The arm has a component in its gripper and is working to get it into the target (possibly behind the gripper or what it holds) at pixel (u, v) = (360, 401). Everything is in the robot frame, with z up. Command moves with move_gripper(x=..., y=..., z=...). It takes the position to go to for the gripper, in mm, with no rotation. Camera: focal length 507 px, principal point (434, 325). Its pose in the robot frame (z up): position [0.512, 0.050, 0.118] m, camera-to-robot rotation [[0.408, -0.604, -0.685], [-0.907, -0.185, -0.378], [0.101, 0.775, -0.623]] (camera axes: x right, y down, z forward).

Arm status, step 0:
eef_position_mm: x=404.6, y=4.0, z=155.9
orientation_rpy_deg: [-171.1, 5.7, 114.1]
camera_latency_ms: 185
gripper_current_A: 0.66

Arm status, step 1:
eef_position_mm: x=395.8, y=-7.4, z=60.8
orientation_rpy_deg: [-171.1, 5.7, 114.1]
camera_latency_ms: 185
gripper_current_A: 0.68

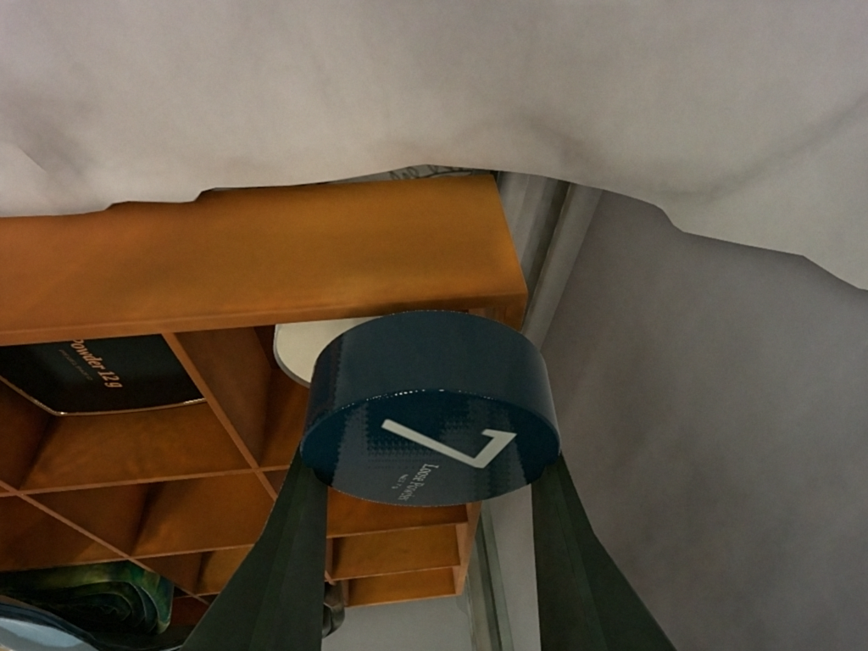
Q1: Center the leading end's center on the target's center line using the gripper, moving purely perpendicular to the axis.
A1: move_gripper(x=363.8, y=0.4, z=60.8)
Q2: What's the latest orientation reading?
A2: [-171.1, 5.7, 114.1]
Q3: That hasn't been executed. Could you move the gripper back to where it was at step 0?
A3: move_gripper(x=404.6, y=4.0, z=155.9)
